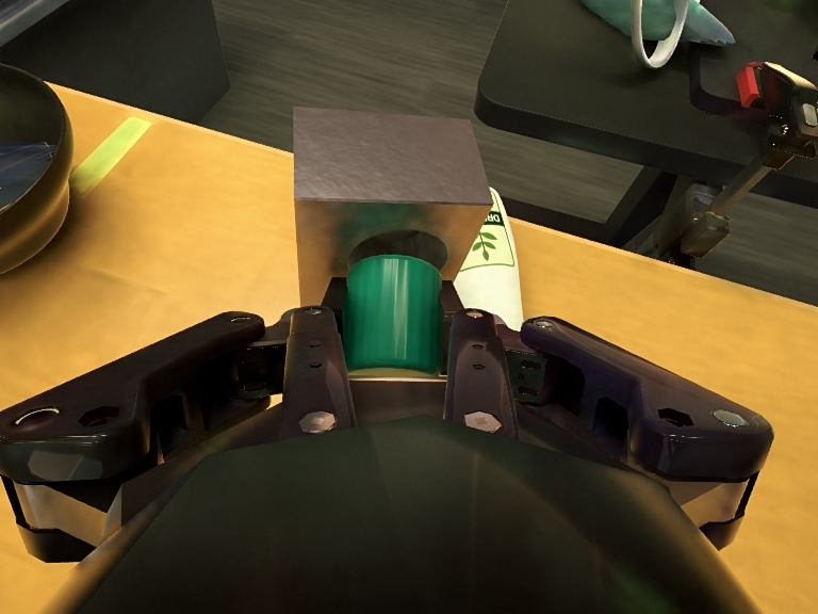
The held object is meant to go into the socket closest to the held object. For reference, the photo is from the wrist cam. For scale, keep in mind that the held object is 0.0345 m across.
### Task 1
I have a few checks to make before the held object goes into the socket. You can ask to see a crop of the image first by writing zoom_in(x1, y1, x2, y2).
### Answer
zoom_in(290, 190, 540, 440)
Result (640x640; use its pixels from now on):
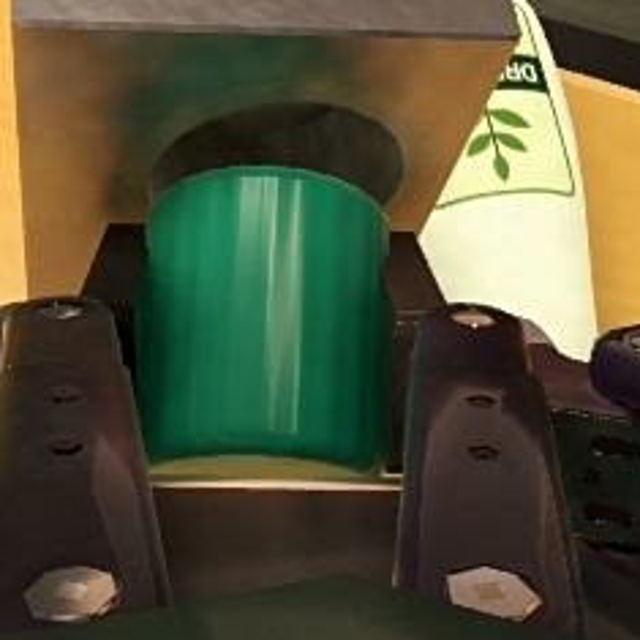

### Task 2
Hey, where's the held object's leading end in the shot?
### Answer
(269, 219)

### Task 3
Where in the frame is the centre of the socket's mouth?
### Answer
(277, 183)

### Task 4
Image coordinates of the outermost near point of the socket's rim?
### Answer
(266, 103)

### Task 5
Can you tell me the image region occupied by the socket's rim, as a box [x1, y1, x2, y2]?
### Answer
[147, 101, 403, 251]

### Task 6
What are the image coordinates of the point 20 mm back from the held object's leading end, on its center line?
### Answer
(262, 351)

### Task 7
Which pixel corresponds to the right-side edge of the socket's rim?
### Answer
(404, 166)

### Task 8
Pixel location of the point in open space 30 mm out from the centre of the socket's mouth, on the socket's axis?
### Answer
(303, 371)

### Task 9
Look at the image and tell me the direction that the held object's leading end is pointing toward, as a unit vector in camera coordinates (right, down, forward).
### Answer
[0.03, -0.92, 0.38]

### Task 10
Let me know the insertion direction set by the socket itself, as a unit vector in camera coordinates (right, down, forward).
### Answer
[-0.13, -0.87, 0.47]

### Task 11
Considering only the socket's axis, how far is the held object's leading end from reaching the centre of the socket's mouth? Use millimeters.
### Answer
5.2 mm

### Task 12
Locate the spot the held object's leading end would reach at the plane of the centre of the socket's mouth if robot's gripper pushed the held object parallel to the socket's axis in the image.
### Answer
(264, 189)

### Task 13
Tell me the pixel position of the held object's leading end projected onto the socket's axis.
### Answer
(281, 213)

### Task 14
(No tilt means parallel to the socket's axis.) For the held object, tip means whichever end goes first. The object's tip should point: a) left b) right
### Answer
a

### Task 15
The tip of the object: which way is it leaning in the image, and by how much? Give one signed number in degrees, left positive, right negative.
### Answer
-9°

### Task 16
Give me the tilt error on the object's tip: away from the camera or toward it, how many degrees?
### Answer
Toward the camera, 5°

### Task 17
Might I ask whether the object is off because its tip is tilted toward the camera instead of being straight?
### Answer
Yes

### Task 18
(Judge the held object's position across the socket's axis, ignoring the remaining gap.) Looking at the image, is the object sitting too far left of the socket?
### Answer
Yes

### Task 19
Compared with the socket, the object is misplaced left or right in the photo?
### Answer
Left

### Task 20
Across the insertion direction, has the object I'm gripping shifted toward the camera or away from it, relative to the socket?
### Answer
It has shifted away from the camera.

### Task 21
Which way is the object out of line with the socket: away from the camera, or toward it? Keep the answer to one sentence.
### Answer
It is out of line away from the camera.
